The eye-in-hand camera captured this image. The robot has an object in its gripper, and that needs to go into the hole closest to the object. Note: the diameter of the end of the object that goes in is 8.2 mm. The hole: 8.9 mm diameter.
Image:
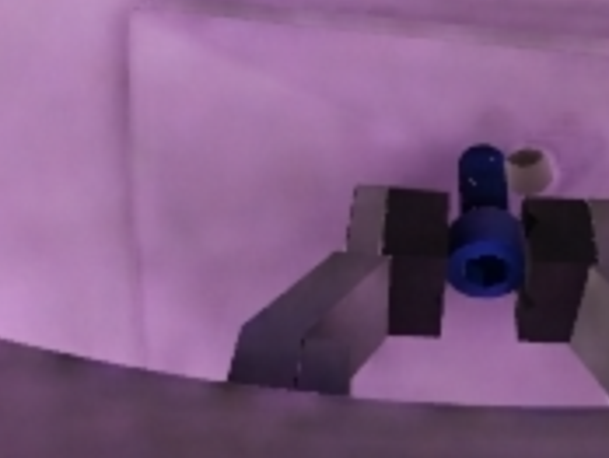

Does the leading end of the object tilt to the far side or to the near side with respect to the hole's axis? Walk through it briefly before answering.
If it were straight, the object would be seen about 22° from end-on
It's seen about 38° from end-on
Its tail end leans 38 - 22 = 16° to the far side, so its leading end points to the near side
Final answer: Near side
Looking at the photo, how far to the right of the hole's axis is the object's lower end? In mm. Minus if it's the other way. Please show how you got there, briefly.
Leading end at (481, 160), hole at (527, 172)
Gap along the axis ≈ 1.3 mm
Pushed straight in, it lands at (481, 157)
Its miss has a component of 44.9 px left
Scale that way ≈ 5.63 px/mm
Offset = 44.9 / 5.63 = 8.0 mm
Final answer: -8.0
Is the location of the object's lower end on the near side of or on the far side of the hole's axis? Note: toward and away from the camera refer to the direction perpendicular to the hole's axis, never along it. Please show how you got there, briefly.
Leading end at (481, 160), hole at (527, 172)
Gap along the axis ≈ 1.3 mm
Pushed straight in, it lands at (481, 157)
Its miss has a component of 18.4 px to the near side
Scale that way ≈ 5.16 px/mm
Offset = 18.4 / 5.16 = 3.6 mm
Final answer: Near side
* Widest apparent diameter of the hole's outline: 50 px
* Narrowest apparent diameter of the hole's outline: 45 px
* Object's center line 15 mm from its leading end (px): (483, 216)
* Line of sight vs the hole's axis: 23 deg
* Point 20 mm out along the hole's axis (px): (535, 221)
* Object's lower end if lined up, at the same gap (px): (528, 175)
